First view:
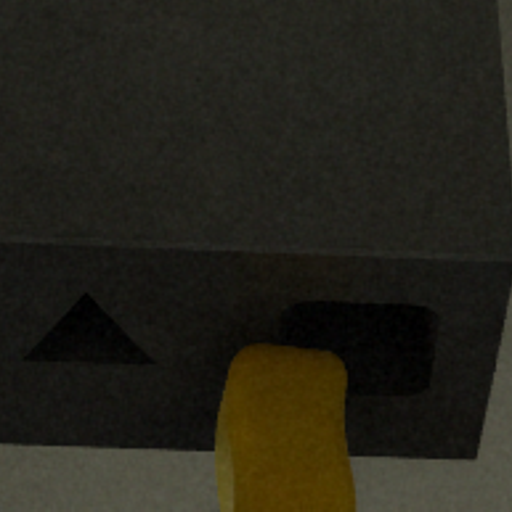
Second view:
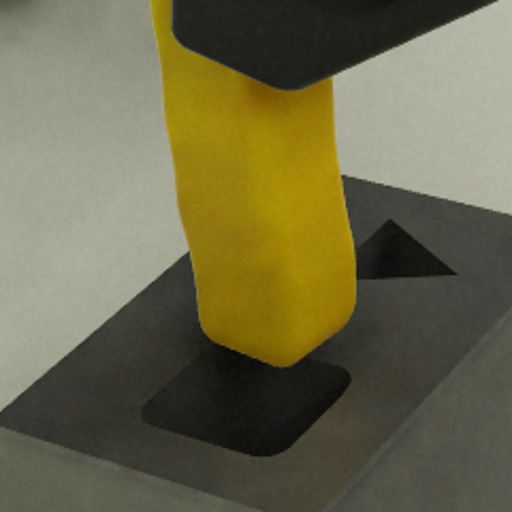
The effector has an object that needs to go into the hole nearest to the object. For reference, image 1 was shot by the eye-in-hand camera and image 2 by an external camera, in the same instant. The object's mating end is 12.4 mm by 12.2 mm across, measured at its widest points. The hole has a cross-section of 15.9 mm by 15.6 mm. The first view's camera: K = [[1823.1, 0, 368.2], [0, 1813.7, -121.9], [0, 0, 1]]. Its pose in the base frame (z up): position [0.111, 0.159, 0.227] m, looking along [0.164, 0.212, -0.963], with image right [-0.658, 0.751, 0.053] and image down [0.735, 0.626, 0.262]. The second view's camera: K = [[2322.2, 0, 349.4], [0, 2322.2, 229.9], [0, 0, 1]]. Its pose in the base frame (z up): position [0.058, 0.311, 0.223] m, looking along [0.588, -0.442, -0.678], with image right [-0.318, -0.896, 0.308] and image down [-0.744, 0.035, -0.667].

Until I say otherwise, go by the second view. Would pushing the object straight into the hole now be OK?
Not yet. Roll the object 7° counterclockwise, as seen from its rear end. Shift the object 3.6 mm left and 6.3 mm to the near side. Then slide it straight in.

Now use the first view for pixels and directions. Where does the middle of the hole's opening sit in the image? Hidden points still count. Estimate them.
[357, 350]

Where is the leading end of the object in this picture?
[283, 368]

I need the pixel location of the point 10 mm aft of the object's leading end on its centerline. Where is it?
[282, 459]

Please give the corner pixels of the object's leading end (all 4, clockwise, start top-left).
[239, 332], [346, 342], [326, 403], [222, 393]

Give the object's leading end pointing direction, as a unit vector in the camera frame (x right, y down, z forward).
[-0.02, -0.67, 0.74]

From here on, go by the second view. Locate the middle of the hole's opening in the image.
[247, 395]

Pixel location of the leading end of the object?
[279, 336]

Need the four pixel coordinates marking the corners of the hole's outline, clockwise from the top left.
[128, 418], [222, 333], [363, 373], [274, 463]

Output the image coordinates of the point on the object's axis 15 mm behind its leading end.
[263, 200]

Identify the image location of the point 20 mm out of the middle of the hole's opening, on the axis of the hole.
[227, 209]

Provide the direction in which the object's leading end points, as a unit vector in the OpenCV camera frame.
[0.08, 0.85, 0.52]

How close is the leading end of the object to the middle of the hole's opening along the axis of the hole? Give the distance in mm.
1.9 mm

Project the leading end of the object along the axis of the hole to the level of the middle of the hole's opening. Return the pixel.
[281, 353]

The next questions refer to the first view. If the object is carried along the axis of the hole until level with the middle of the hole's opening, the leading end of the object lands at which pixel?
[284, 351]

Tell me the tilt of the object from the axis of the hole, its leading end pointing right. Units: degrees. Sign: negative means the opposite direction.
-1
